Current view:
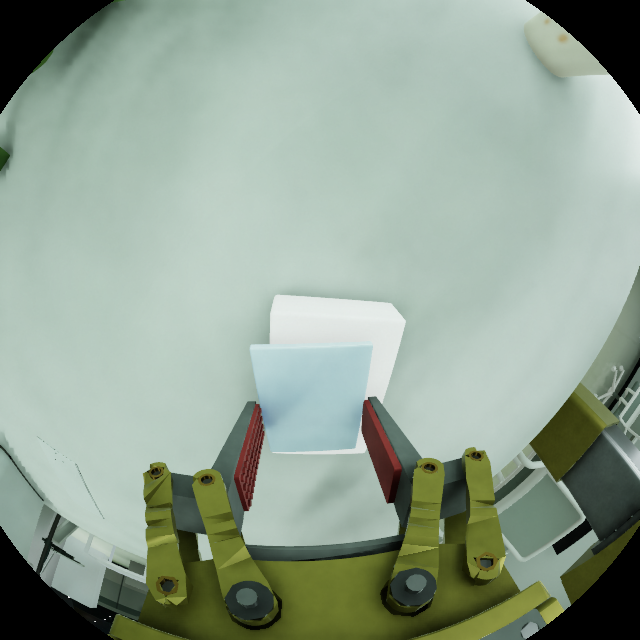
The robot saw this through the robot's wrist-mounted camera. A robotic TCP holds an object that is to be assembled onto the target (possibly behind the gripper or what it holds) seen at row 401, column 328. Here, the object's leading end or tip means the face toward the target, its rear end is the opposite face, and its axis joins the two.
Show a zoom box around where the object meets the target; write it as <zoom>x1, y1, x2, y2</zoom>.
<zoom>200, 240, 490, 530</zoom>
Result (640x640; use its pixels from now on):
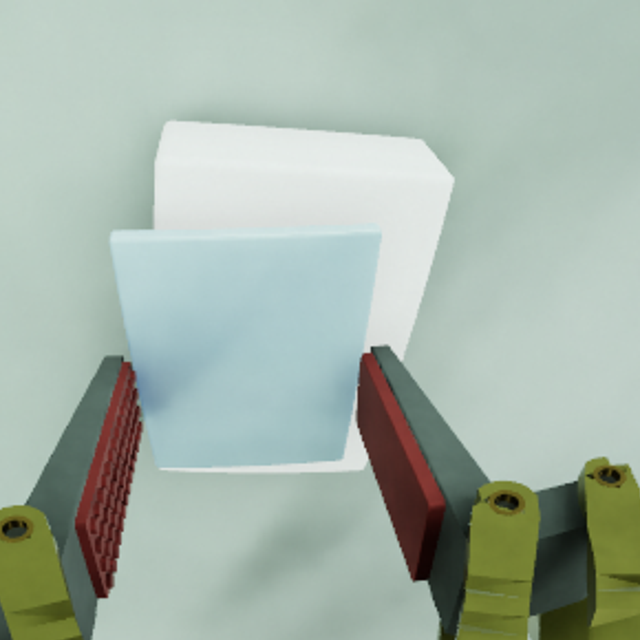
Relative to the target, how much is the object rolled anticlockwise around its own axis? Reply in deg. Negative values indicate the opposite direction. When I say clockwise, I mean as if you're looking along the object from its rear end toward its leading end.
5.7
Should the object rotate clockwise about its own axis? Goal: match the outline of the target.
Yes
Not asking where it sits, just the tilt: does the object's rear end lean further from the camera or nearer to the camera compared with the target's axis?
Further
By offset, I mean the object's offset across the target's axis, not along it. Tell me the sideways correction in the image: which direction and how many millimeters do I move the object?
Right, 9.3 mm
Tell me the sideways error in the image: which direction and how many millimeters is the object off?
Left, 9.3 mm
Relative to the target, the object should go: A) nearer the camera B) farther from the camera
B
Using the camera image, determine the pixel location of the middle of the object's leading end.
(247, 366)
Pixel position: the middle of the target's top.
(284, 356)
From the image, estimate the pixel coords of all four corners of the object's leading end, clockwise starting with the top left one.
(110, 229), (379, 221), (341, 451), (156, 459)
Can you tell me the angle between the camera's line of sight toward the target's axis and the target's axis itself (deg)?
43.4°
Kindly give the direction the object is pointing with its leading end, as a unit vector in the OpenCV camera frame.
[-0.07, -0.49, 0.87]
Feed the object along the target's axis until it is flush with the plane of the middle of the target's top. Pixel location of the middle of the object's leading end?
(247, 356)
